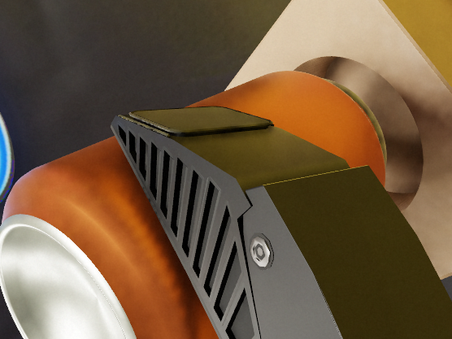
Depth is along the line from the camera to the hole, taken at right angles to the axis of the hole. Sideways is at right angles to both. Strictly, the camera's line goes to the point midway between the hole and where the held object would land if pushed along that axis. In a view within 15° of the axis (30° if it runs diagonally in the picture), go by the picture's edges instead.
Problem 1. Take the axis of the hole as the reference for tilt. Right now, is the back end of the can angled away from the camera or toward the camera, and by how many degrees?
Toward the camera, 7.7 degrees
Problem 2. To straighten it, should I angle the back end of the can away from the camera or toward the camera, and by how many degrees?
Away from the camera, 7.7 degrees
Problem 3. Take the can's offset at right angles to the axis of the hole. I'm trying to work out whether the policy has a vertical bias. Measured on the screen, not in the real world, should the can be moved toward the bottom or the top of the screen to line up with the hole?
Bottom
